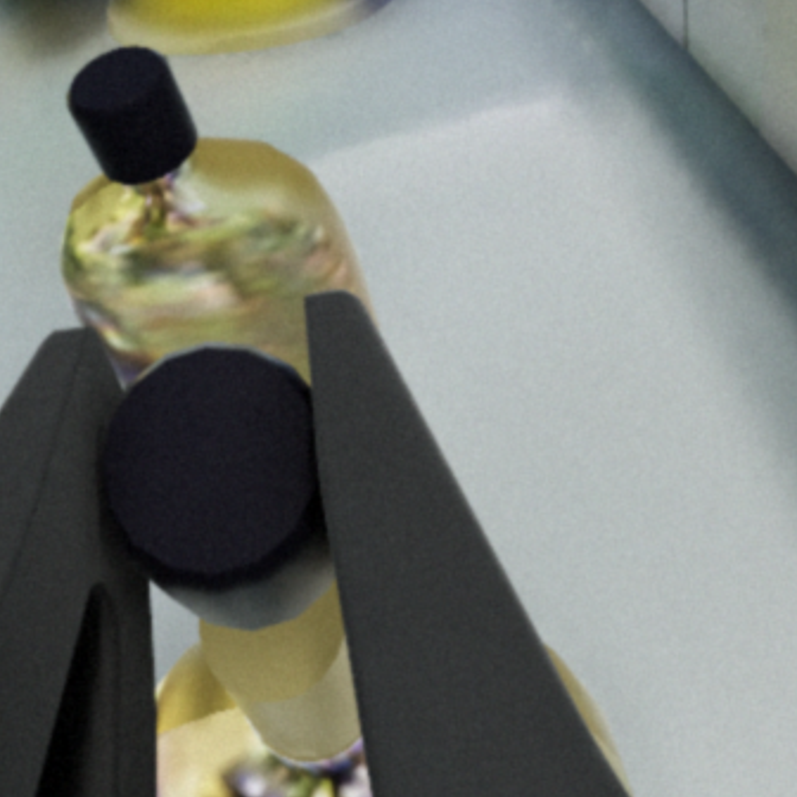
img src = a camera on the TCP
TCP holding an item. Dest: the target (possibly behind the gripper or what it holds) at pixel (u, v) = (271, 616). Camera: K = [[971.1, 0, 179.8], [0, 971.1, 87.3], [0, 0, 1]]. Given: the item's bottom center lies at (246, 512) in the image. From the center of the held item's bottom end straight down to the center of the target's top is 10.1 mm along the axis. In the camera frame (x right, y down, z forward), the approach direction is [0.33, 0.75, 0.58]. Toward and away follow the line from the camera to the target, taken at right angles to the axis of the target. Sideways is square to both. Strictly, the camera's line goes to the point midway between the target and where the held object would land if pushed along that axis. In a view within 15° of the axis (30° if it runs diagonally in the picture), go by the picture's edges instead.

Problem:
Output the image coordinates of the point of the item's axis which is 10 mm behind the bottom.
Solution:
(221, 472)

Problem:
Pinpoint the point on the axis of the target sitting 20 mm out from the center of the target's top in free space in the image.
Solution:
(184, 481)

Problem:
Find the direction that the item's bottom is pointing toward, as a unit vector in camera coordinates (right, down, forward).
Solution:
[0.21, 0.59, 0.78]

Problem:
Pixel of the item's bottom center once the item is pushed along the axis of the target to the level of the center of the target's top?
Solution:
(284, 576)

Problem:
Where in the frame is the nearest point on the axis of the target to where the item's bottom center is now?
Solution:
(231, 554)

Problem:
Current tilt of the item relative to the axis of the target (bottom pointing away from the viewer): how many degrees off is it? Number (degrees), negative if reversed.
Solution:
16

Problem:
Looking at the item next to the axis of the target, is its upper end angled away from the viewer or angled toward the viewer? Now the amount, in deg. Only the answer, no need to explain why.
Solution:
Toward, 16 deg

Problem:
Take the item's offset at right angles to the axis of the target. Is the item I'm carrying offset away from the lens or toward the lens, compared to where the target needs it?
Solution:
It's offset away from the lens.

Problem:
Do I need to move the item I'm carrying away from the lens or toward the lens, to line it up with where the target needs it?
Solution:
I need to move it toward the lens.
